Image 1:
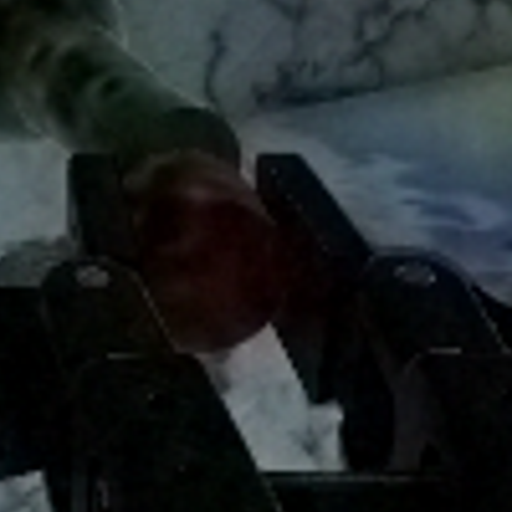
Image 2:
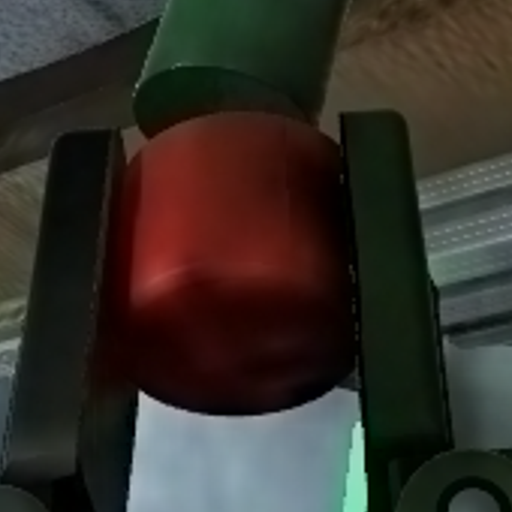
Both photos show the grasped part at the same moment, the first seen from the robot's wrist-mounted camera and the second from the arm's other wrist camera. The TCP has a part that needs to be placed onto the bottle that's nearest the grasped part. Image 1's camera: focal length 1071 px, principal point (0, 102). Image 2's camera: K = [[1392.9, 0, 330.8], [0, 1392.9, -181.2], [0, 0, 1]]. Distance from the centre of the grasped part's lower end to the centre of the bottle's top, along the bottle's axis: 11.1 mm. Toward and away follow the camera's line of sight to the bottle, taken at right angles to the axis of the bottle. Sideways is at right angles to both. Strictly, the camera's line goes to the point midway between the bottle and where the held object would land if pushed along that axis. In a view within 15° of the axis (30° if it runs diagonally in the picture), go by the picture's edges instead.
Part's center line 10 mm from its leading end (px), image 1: (192, 253)
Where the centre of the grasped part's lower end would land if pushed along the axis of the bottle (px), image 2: (264, 105)
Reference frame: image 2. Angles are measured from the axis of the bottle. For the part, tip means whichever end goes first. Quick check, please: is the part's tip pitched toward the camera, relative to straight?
No
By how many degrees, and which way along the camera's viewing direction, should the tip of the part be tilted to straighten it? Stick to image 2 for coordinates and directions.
7° toward the camera
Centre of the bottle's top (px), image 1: (183, 168)
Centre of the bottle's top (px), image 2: (222, 126)
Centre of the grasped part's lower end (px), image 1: (180, 223)
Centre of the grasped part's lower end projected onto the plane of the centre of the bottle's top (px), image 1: (153, 198)
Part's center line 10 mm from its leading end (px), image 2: (241, 273)
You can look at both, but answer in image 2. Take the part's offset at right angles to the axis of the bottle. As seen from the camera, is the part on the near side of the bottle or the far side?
near
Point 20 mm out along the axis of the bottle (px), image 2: (175, 285)
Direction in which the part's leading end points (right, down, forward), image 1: [-0.02, -0.34, 0.94]
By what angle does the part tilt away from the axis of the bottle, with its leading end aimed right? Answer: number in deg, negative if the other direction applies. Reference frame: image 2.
-12
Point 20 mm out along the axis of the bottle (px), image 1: (239, 212)
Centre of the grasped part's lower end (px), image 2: (240, 191)
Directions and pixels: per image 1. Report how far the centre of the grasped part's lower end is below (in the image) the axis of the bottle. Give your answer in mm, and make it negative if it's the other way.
+7
